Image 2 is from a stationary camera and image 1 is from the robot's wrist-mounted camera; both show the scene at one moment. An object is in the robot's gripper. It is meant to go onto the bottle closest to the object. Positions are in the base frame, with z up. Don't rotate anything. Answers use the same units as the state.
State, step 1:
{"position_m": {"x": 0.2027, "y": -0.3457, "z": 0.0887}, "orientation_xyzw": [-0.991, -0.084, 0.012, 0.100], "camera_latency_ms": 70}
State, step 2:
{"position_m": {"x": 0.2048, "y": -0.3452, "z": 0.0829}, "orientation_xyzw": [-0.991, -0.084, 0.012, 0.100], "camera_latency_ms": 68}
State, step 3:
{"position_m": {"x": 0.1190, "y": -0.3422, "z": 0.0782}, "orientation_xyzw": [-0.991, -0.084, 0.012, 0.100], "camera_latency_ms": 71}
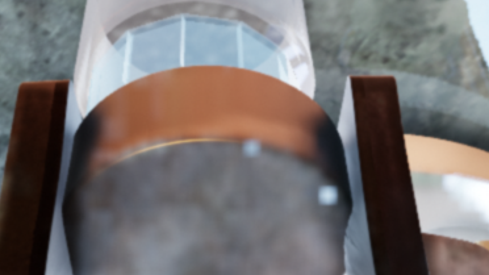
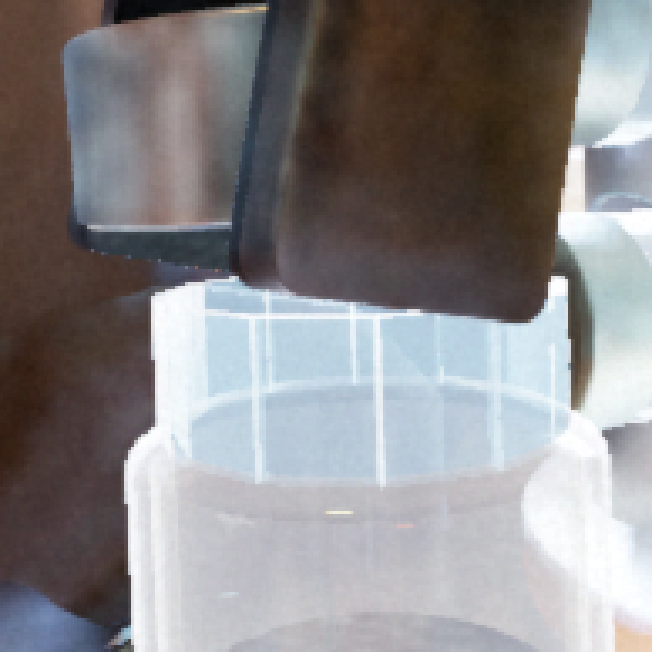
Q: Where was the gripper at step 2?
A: {"x": 0.2048, "y": -0.3452, "z": 0.0829}

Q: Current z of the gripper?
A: 0.0782 m

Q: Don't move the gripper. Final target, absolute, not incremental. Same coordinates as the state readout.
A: {"x": 0.1190, "y": -0.3422, "z": 0.0782}

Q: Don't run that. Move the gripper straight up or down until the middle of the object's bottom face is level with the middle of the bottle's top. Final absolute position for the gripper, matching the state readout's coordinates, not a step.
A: {"x": 0.1190, "y": -0.3422, "z": 0.0710}
